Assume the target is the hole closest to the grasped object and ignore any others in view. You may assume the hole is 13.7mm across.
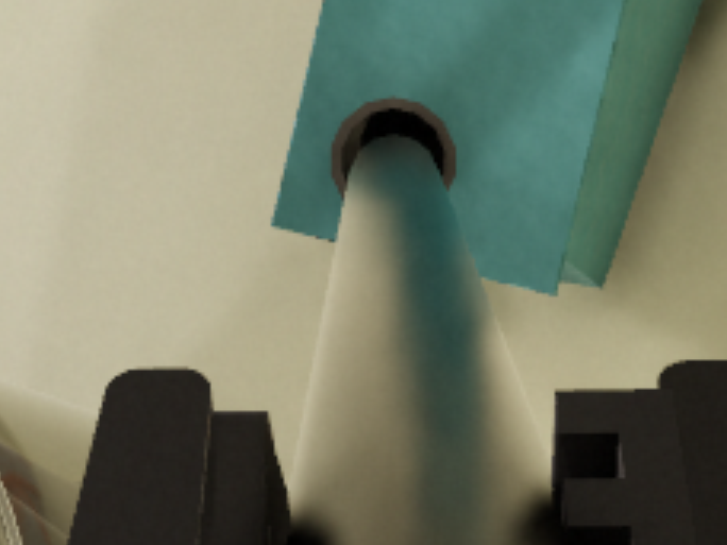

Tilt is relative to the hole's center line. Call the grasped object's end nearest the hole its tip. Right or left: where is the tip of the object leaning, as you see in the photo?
left
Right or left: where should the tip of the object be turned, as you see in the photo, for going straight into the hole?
right
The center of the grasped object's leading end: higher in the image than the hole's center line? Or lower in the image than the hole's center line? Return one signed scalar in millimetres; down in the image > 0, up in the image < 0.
2
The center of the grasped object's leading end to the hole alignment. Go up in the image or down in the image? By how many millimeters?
2 mm up
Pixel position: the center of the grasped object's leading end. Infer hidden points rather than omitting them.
(394, 179)
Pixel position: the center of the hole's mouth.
(393, 160)
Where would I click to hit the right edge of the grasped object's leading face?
(439, 179)
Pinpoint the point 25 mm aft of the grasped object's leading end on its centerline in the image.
(395, 197)
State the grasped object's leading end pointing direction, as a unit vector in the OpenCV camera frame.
[0.02, -0.03, 1.00]
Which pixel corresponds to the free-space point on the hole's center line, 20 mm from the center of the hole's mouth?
(381, 172)
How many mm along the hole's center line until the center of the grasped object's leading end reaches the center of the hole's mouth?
Unclear from nearly end-on: about 0 to 16 mm. A look from the side would settle it.
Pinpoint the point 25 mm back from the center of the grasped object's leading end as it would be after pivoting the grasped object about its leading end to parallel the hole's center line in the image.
(378, 197)
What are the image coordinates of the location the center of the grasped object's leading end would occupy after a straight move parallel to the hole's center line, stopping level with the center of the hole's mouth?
(395, 177)
